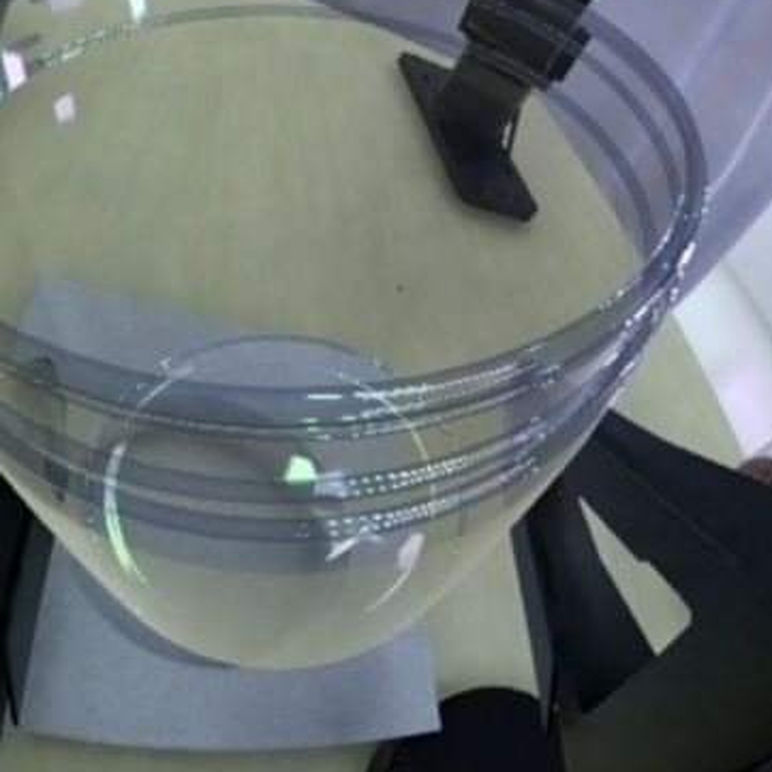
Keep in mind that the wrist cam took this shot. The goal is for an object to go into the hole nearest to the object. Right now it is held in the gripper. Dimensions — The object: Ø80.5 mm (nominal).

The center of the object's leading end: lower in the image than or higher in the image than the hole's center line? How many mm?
lower, 4.8 mm
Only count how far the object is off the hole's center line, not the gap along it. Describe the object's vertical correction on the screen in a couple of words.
Move it up
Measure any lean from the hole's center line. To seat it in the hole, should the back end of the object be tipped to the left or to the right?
right
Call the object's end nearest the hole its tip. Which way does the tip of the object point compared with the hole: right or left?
Right
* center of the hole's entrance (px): (213, 523)
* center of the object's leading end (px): (276, 487)
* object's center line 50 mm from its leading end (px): (278, 355)
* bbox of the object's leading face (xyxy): [99, 348, 453, 660]
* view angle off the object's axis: 22.8°
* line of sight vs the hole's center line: 24.6°
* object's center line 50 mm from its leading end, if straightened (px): (401, 368)
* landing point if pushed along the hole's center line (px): (215, 539)
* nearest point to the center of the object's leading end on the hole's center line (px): (272, 467)
